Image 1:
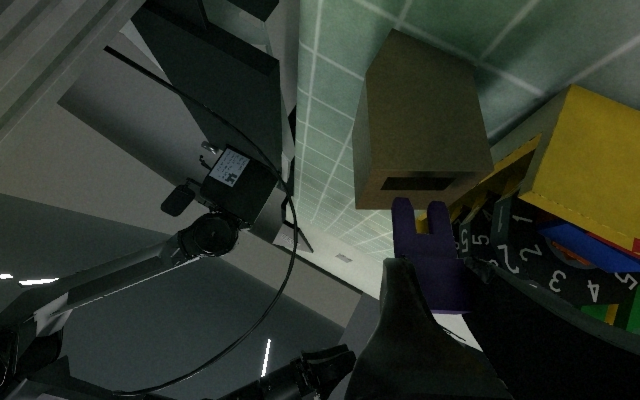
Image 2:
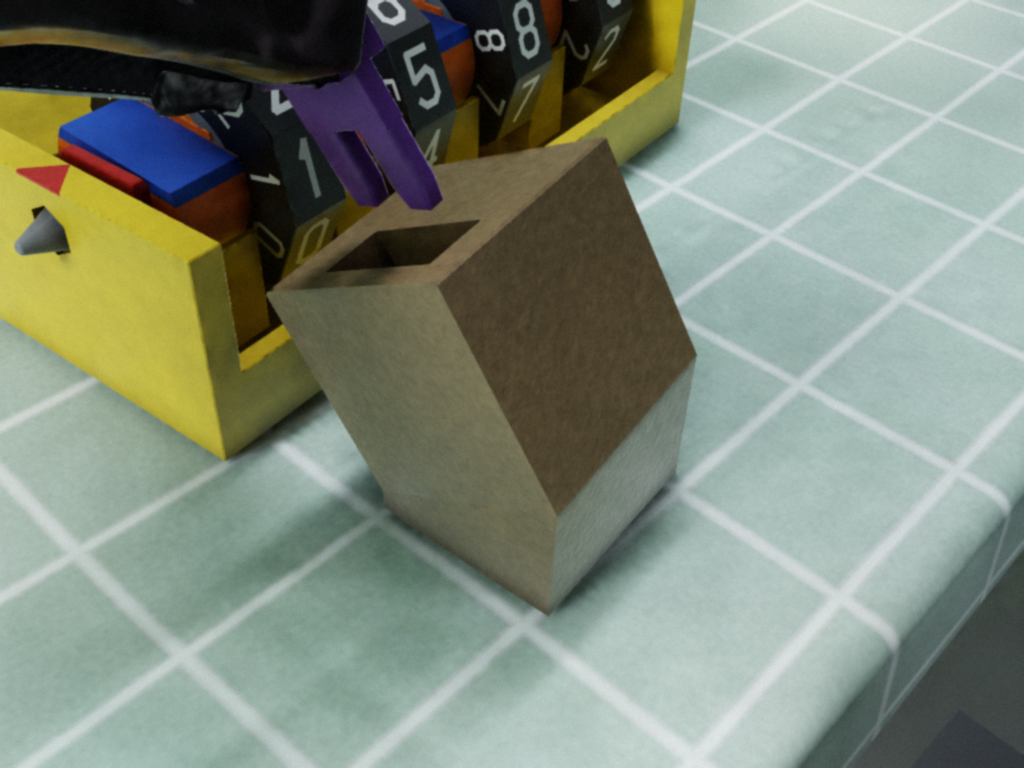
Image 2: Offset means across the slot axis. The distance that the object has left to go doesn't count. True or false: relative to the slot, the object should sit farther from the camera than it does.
False
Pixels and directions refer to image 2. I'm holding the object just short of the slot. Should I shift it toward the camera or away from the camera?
I should shift it toward the camera.
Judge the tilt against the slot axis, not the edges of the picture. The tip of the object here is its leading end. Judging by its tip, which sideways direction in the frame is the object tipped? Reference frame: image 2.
Right
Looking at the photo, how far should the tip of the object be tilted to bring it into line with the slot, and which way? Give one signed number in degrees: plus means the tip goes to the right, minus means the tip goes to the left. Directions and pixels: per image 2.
-3°
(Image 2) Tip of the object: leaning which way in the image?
Right
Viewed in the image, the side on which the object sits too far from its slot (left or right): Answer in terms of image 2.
Right
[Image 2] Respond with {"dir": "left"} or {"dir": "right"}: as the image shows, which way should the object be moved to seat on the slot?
{"dir": "left"}
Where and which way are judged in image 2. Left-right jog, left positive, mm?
3.5 mm
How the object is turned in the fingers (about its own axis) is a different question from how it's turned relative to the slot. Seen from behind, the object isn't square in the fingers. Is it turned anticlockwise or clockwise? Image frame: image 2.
clockwise
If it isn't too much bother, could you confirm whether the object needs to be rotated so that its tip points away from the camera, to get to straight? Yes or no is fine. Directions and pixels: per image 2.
No
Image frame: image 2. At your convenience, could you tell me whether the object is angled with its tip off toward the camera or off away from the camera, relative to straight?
Away
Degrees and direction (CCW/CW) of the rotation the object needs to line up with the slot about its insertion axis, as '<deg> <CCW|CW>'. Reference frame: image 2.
8 CCW
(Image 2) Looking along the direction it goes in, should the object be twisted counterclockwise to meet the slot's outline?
Yes.
